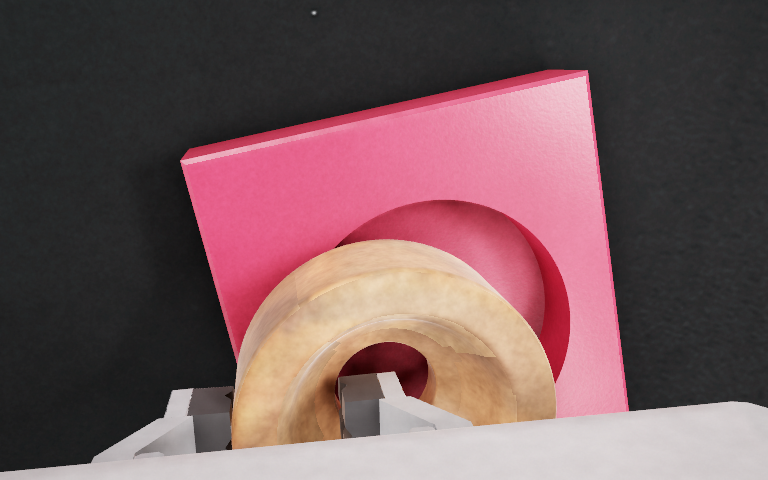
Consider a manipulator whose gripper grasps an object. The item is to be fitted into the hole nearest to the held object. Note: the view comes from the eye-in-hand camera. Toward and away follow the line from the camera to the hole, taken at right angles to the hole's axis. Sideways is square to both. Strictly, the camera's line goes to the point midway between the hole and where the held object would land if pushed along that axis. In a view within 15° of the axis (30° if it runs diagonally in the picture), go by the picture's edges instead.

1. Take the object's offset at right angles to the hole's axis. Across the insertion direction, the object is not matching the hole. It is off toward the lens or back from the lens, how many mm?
Back from the lens, 0.8 mm.

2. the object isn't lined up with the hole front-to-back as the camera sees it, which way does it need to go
forward, toward the camera

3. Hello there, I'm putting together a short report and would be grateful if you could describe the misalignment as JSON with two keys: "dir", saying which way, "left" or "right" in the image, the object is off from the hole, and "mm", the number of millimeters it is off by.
{"dir": "left", "mm": 18.5}

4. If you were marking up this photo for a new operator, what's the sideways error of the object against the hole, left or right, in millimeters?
Left, 18.5 mm

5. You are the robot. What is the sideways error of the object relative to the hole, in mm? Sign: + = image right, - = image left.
-18.5 mm
